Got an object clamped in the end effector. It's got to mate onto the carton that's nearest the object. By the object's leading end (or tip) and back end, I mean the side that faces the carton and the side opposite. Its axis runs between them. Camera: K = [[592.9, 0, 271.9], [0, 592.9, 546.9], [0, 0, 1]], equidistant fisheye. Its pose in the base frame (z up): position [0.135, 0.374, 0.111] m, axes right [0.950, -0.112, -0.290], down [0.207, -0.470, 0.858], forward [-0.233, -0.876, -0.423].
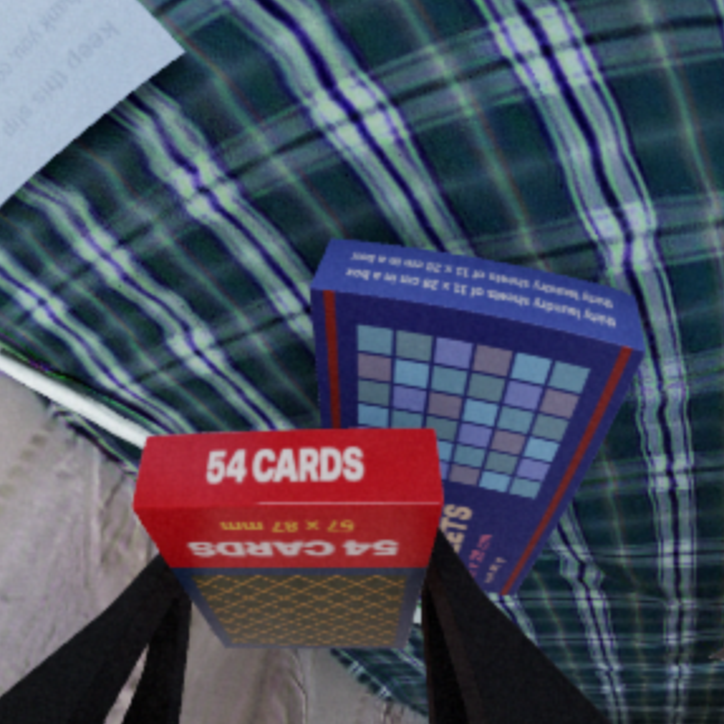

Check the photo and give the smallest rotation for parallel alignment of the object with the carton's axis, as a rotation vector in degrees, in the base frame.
[-2, -14, 0]

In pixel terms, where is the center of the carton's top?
[445, 485]

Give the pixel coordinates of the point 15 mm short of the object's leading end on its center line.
[302, 587]

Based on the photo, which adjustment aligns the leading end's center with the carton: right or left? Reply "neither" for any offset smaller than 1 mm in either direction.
Right

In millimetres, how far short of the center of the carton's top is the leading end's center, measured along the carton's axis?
19.0 mm

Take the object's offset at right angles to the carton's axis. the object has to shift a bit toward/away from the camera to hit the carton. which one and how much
toward, 9.8 mm

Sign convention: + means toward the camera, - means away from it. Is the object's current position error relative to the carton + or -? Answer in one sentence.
The error is -.

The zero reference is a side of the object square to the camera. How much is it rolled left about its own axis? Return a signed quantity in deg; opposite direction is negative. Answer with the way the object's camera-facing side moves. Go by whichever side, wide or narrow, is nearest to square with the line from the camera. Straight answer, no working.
5

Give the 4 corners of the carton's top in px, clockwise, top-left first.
[306, 286], [649, 351], [514, 599], [328, 559]

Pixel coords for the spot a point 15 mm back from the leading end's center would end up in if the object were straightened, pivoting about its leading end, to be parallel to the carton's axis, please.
[288, 584]

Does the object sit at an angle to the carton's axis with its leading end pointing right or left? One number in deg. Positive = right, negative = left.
-14

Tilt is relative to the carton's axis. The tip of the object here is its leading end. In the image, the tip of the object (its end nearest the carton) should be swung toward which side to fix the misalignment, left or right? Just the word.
right

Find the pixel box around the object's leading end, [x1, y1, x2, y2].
[144, 425, 437, 597]

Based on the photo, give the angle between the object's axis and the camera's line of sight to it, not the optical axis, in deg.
62°

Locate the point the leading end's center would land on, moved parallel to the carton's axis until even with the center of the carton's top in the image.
[322, 475]

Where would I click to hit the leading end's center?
[304, 534]

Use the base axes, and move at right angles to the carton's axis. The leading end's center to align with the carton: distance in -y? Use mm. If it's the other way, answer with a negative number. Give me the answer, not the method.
-6.8

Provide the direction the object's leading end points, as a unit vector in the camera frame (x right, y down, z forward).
[0.05, -0.90, 0.44]

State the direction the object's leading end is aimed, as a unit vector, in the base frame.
[-0.24, 0.03, -0.97]
